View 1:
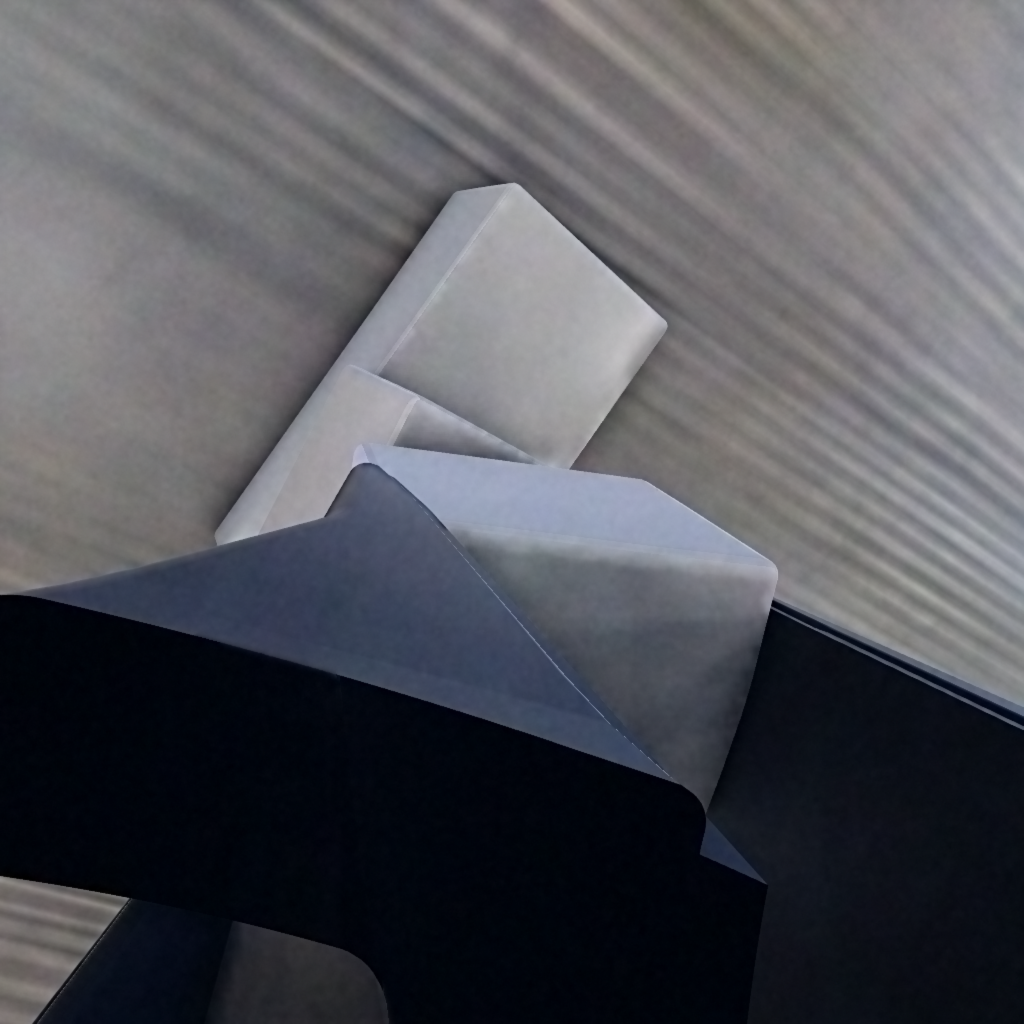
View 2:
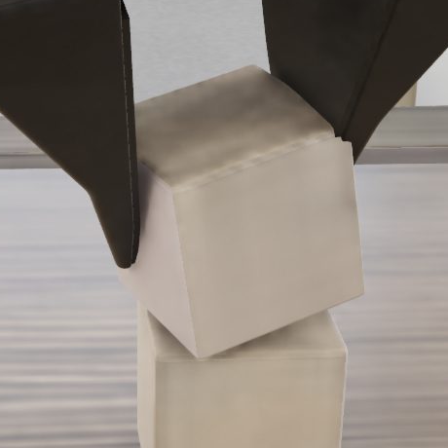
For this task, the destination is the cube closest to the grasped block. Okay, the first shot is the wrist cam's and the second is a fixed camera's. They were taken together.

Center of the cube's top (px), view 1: (471, 589)
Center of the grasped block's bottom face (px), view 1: (482, 606)
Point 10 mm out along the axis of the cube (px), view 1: (508, 624)
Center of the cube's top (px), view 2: (238, 308)
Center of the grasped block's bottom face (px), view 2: (239, 287)
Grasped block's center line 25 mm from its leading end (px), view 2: (219, 142)
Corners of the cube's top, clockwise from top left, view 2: (136, 270), (314, 264), (350, 349), (154, 356)
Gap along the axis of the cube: 4 mm
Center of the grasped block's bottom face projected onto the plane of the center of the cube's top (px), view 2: (238, 309)
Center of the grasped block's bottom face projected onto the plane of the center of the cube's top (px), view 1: (468, 593)
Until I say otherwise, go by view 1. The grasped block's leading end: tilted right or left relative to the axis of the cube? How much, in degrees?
Right, 10°
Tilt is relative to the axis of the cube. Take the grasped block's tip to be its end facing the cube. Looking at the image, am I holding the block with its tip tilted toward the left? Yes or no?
No
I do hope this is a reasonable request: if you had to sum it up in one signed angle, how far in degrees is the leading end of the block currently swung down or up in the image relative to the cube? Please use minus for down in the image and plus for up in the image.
-2°
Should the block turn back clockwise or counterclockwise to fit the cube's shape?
clockwise
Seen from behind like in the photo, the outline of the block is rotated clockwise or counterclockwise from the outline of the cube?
counterclockwise
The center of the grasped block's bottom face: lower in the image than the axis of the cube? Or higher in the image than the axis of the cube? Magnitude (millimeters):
0 mm
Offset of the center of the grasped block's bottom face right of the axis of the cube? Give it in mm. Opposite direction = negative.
0
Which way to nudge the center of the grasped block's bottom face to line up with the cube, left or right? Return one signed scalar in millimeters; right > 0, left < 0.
0
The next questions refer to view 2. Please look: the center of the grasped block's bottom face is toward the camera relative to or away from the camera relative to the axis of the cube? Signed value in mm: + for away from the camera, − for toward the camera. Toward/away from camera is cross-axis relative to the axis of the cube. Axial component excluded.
-1
